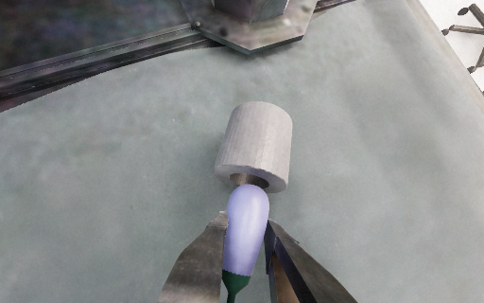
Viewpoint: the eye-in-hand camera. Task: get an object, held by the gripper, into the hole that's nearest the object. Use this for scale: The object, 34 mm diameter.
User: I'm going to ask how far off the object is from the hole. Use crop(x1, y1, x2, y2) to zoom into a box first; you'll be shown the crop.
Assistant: crop(150, 83, 370, 303)
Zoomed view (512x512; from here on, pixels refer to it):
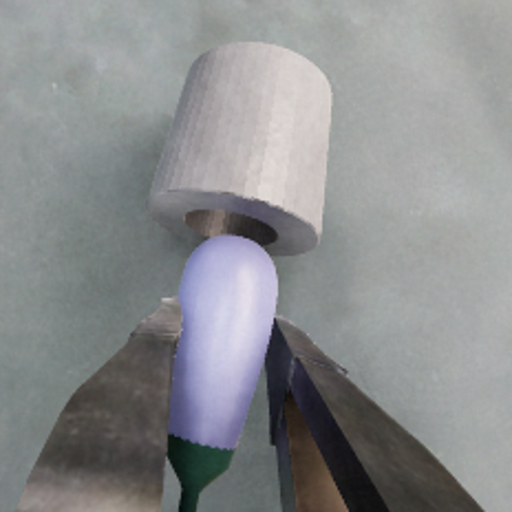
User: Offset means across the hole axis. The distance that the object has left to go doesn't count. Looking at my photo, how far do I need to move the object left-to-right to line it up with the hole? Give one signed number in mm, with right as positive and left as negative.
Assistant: -3.4 mm
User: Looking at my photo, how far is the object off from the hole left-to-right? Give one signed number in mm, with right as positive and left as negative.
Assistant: +3.4 mm
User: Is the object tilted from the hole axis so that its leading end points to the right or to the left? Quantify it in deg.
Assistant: 0.3° left
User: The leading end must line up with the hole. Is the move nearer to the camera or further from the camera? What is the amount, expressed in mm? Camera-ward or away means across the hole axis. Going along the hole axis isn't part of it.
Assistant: Hard to tell from this view: somewhere between 7.0 mm nearer and 5.0 mm further. A closer look or another angle would help.
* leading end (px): [237, 238]
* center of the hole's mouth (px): [230, 229]
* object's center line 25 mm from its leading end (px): [224, 307]
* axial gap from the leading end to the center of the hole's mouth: 2.3 mm
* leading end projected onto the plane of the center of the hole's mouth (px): [238, 232]
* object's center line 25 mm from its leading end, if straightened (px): [224, 307]
